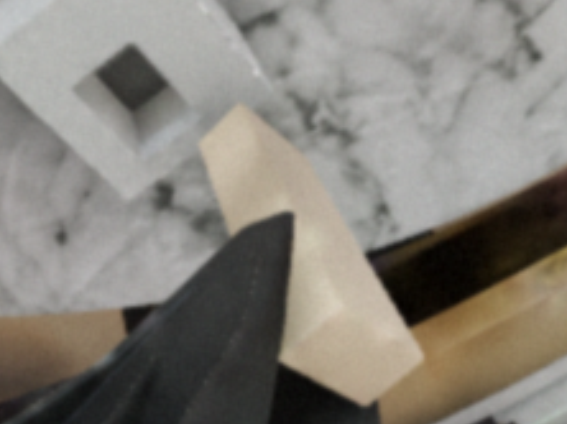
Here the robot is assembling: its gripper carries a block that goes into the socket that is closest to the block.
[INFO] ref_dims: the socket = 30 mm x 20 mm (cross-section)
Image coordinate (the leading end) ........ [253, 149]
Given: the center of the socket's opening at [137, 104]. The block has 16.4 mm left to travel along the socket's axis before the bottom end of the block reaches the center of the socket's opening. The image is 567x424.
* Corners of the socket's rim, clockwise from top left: [69, 88], [131, 41], [202, 118], [143, 161]
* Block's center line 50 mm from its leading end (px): [312, 273]
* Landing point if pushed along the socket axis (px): [237, 116]
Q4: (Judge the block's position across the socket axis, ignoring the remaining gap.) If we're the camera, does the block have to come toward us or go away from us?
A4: toward us
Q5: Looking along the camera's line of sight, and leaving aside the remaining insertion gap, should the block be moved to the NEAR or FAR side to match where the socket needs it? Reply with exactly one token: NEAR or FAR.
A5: NEAR
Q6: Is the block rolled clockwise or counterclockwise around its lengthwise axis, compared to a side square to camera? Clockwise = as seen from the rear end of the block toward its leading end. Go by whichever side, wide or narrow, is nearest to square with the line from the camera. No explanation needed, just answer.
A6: Counterclockwise
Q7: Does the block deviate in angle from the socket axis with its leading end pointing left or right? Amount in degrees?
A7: 0 degrees
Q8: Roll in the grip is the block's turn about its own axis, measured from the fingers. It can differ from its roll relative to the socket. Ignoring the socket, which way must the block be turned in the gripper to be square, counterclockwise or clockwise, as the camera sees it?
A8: It must be turned clockwise in the gripper.
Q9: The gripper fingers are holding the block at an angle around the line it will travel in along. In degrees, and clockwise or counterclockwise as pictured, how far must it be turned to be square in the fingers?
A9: 7 degrees, clockwise
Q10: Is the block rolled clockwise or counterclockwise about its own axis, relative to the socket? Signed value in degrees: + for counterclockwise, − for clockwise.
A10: +9
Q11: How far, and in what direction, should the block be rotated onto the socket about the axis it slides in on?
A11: 9 degrees clockwise
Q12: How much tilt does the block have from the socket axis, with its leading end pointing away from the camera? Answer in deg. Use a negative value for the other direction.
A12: +4
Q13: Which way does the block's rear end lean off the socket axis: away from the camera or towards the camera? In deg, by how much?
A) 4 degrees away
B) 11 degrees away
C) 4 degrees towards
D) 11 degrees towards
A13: C
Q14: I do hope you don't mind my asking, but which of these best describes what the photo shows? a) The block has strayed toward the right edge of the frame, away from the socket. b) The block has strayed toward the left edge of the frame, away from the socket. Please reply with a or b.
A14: a
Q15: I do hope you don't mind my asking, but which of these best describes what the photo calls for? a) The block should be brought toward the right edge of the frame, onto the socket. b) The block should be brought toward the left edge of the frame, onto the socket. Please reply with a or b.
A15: b
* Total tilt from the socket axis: 4 degrees
